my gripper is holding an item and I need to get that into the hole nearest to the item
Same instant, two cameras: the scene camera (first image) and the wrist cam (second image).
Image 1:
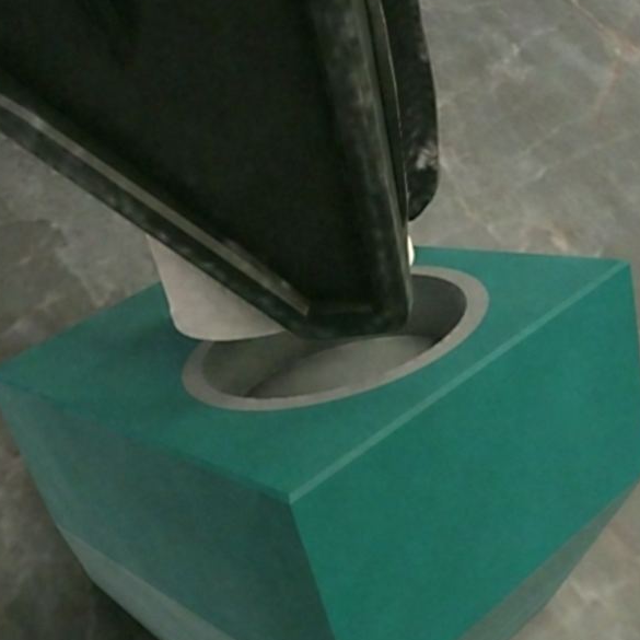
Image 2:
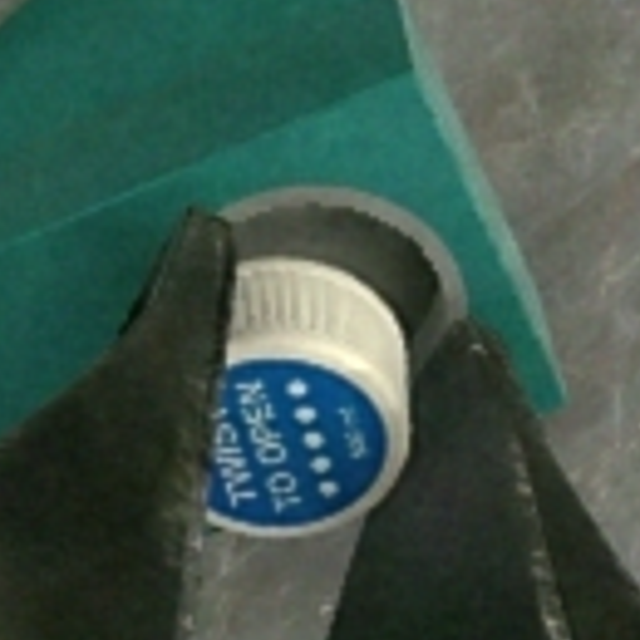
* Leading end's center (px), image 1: (292, 285)
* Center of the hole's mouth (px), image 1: (330, 330)
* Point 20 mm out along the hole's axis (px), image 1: (285, 172)
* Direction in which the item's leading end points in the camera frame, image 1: [0.28, 0.86, 0.44]
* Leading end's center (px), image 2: (278, 364)
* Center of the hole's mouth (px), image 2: (311, 321)
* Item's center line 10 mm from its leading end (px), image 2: (276, 416)
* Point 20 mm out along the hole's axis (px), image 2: (315, 424)
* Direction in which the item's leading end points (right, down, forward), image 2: [0.03, -0.43, 0.90]
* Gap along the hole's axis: 6 mm
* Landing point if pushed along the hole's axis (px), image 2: (278, 336)
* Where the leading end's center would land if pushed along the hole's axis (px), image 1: (304, 327)
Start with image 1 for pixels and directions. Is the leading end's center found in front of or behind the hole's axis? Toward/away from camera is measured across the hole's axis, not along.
Behind
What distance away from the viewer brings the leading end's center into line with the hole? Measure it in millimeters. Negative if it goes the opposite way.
-4
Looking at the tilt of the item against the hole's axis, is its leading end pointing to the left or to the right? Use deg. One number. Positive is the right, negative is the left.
-0.3
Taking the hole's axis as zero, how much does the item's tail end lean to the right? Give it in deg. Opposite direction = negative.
0.3
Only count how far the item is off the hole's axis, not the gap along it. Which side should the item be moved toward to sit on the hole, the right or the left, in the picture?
right
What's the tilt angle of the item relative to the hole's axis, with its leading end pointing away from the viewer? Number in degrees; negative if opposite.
-0.9
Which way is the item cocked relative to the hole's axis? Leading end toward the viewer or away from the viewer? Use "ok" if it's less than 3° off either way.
ok
